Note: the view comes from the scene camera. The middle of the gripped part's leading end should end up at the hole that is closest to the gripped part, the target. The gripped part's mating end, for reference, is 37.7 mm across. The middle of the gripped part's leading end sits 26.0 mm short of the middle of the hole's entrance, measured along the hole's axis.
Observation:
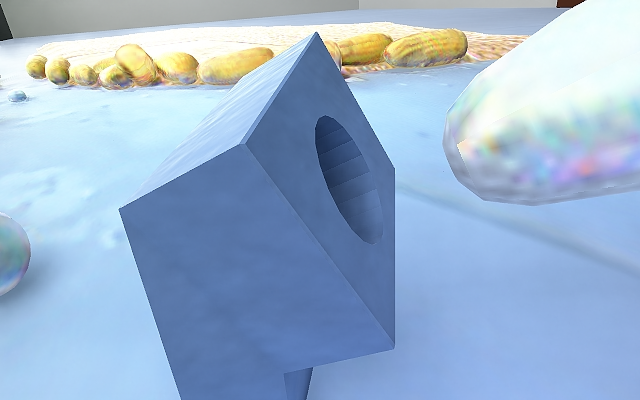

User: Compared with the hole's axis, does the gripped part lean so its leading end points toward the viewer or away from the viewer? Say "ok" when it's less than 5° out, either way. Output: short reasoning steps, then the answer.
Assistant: Leading end at (450, 162)
30 mm back along its center line: (576, 110)
If it were straight, that would be at (577, 111)
The difference has a component of 0.2 px toward the viewer
At about 0.92 px/mm, that's 0.2 / 0.92 = 0.2 mm
Its back end leans asin(0.2 / 30) = 0° that way
So: ok

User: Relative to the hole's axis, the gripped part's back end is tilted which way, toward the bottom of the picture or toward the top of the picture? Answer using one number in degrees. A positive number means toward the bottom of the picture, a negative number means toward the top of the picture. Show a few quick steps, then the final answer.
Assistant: Leading end at (450, 162)
30 mm back along its center line: (576, 110)
If it were straight, that would be at (577, 111)
The difference has a component of 1.3 px toward the top of the picture
At about 4.33 px/mm, that's 1.3 / 4.33 = 0.3 mm
Its back end leans asin(0.3 / 30) = 1° that way, so its leading end points toward the bottom of the picture
So: -1
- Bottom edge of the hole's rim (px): (379, 242)
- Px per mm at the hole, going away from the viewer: 1.1
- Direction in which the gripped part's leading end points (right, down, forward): [-0.83, 0.36, 0.42]
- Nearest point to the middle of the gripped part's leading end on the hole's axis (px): (441, 141)
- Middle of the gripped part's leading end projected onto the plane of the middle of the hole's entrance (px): (362, 197)
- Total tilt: 1°
